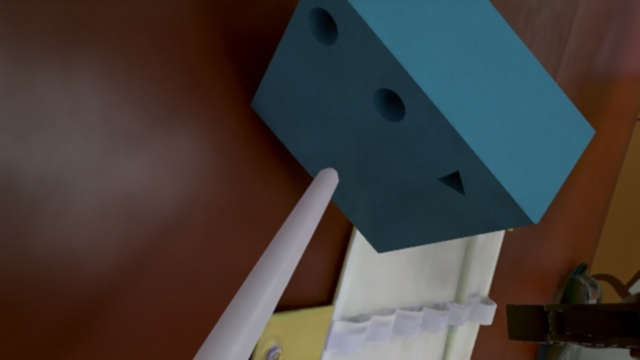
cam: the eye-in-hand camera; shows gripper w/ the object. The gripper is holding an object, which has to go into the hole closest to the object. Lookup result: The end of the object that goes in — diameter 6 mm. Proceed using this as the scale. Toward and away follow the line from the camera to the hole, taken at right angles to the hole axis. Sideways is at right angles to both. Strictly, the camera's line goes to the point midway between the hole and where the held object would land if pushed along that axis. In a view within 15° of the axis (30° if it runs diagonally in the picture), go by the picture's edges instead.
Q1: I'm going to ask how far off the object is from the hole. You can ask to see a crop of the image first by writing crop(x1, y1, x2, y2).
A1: crop(170, 20, 500, 350)
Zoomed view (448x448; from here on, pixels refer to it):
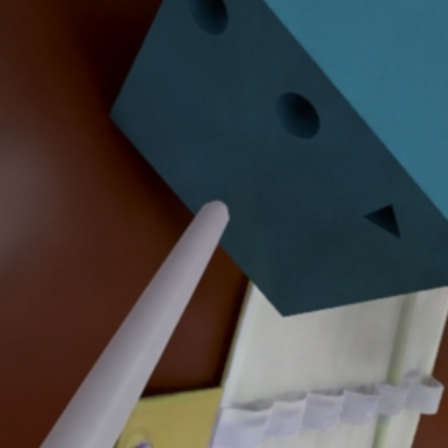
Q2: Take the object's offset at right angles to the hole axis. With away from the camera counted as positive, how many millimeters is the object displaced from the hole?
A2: 2 mm
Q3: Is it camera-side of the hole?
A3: No.
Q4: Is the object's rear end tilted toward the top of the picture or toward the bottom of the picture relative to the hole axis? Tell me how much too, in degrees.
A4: down, 13.7 degrees
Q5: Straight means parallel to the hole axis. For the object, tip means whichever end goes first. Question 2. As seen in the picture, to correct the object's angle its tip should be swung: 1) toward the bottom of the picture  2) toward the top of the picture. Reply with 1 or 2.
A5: 1
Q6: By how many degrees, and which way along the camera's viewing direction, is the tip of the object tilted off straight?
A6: 8.9° away from the camera
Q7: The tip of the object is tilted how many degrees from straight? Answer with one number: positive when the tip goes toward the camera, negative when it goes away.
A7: -8.9°
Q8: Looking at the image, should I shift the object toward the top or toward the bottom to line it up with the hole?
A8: Shift it toward the top of the image.
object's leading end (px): (219, 206)
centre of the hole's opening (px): (297, 116)
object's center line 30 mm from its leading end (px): (118, 379)
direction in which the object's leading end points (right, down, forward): [0.43, -0.71, 0.56]
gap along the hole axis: 22 mm
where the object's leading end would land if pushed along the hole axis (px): (301, 132)
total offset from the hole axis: 3 mm
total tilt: 16.3 degrees
